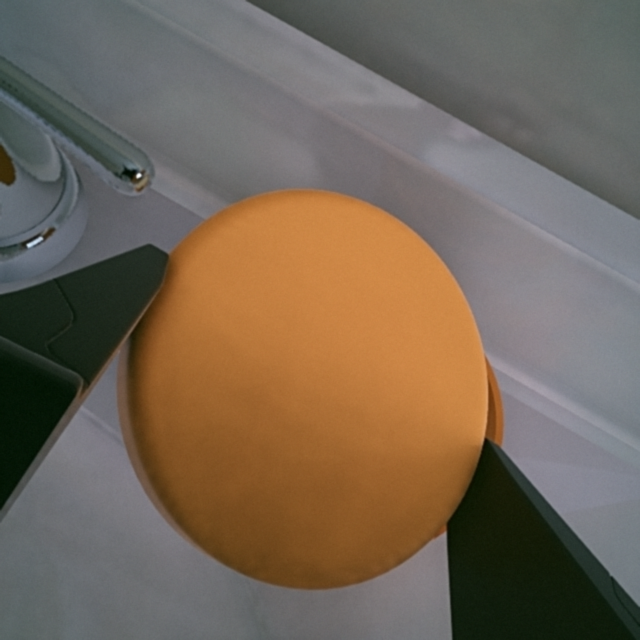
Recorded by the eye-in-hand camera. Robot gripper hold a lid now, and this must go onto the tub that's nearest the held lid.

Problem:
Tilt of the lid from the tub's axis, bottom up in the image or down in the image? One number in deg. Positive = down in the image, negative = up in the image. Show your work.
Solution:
Bottom at (307, 383)
10 mm back along its center line: (330, 379)
If it were straight, that would be at (316, 366)
The difference has a component of 11.0 px down in the image
At about 5.16 px/mm, that's 11.0 / 5.16 = 2.1 mm
Its top leans asin(2.1 / 10) = 12° that way, so its bottom points up in the image
Answer: -12
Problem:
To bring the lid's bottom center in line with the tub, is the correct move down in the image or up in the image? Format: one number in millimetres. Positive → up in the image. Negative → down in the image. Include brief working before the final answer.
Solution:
Bottom at (307, 383), tub at (377, 400)
Gap along the axis ≈ 30.7 mm
Pushed straight on, it lands at (285, 424)
Its miss has a component of 28.7 px down in the image
Scale that way ≈ 3.97 px/mm
Offset = 28.7 / 3.97 = 7.2 mm
Answer: 7.2
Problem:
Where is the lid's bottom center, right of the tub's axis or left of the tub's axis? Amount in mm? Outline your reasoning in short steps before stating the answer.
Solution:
Bottom at (307, 383), tub at (377, 400)
Gap along the axis ≈ 30.7 mm
Pushed straight on, it lands at (285, 424)
Its miss has a component of 91.8 px left
Scale that way ≈ 4.02 px/mm
Offset = 91.8 / 4.02 = 22.8 mm
Answer: Left, 22.8 mm
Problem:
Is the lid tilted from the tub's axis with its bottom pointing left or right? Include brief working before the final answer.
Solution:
Bottom at (307, 383)
10 mm back along its center line: (330, 379)
If it were straight, that would be at (316, 366)
The difference has a component of 15.0 px right
At about 5.37 px/mm, that's 15.0 / 5.37 = 2.8 mm
Its top leans asin(2.8 / 10) = 16° that way, so its bottom points left
Answer: Left
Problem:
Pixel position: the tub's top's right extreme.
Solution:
(504, 407)
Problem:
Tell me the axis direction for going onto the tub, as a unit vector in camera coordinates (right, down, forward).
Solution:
[-0.19, 0.40, 0.90]
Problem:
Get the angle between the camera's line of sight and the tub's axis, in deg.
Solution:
23°
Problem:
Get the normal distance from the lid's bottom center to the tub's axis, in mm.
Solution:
24.0 mm
